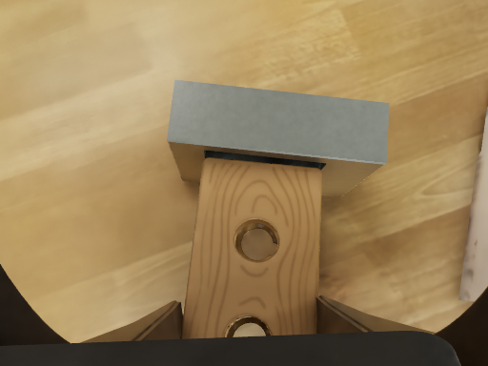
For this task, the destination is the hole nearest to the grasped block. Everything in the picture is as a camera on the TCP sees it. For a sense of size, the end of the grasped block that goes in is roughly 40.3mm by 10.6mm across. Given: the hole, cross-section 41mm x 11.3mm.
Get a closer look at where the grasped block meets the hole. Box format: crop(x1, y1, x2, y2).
crop(110, 86, 390, 366)
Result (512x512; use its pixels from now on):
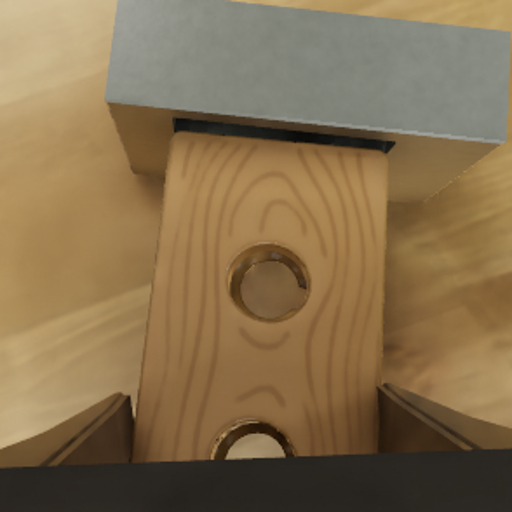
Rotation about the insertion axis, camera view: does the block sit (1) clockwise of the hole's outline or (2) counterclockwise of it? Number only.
2
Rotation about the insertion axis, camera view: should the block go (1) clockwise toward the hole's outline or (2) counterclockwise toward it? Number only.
1
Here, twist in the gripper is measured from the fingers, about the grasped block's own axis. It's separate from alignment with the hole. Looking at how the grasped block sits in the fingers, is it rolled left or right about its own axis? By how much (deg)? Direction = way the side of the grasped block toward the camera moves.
0°
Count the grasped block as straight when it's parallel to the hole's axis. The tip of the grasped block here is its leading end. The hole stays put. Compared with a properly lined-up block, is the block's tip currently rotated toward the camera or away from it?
The tip is rotated 7° away from the camera.
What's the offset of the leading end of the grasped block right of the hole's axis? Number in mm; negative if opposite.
-0.6
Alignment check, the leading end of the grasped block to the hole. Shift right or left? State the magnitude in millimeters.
right, 0.6 mm
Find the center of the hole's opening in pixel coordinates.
(282, 136)
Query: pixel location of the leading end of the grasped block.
(278, 144)
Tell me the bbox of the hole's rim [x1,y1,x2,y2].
[172, 117, 397, 155]
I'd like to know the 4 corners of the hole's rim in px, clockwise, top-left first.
(172, 117), (397, 141), (385, 155), (174, 132)
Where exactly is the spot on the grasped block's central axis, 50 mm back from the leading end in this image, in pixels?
(255, 416)
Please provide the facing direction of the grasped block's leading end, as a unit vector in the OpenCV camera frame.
[0.09, -0.94, 0.33]
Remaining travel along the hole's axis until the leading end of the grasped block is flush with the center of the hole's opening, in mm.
0.9 mm
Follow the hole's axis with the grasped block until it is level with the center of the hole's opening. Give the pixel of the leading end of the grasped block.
(279, 139)
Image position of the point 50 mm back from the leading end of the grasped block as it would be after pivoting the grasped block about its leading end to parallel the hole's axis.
(253, 416)
